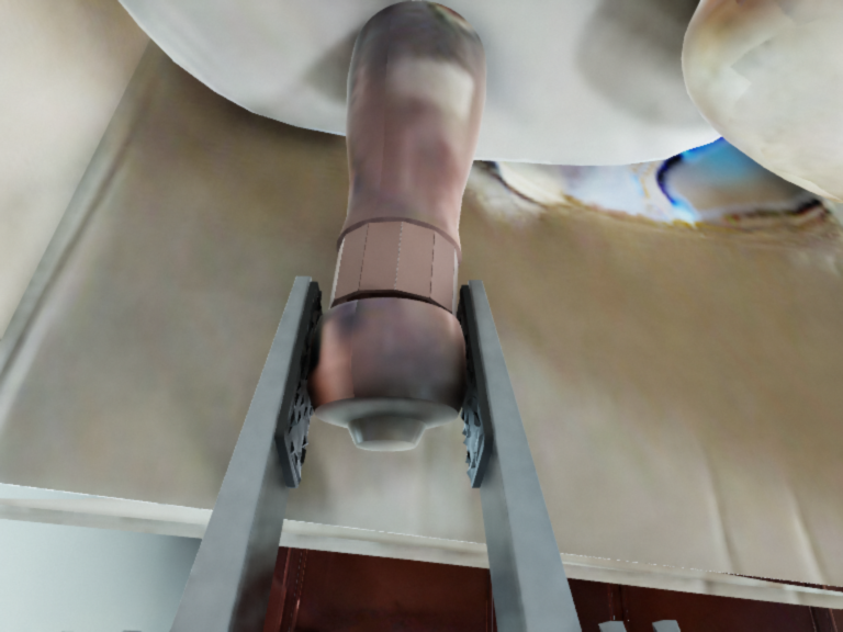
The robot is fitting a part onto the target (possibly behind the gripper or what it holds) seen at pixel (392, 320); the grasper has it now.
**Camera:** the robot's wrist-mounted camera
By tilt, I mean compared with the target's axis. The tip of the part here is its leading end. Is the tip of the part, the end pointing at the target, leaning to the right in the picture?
No
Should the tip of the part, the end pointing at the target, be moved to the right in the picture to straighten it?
Yes
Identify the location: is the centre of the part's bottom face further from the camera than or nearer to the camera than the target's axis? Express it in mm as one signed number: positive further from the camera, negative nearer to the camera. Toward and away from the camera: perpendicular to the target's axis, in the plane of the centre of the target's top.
0
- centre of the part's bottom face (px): [389, 330]
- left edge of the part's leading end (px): [316, 327]
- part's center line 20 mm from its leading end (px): [387, 403]
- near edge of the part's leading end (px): [393, 297]
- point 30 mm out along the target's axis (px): [380, 431]
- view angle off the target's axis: 65 deg
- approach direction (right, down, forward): [0.07, -0.89, 0.44]
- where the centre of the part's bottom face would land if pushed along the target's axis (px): [390, 321]
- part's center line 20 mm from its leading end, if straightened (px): [381, 403]
